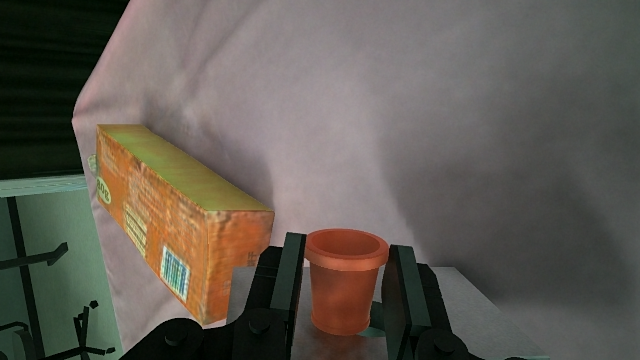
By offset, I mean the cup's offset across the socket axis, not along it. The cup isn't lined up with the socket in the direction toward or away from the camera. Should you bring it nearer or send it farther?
Farther
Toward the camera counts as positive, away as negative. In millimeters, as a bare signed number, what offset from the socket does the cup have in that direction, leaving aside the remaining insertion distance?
8
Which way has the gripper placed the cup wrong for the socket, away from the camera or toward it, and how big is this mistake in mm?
Toward the camera, 8 mm.
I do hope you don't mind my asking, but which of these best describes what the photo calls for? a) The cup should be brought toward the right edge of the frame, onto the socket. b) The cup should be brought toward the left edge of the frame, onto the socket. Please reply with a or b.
a
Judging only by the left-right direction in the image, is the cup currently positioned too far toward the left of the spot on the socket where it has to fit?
Yes
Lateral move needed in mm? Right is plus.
10 mm
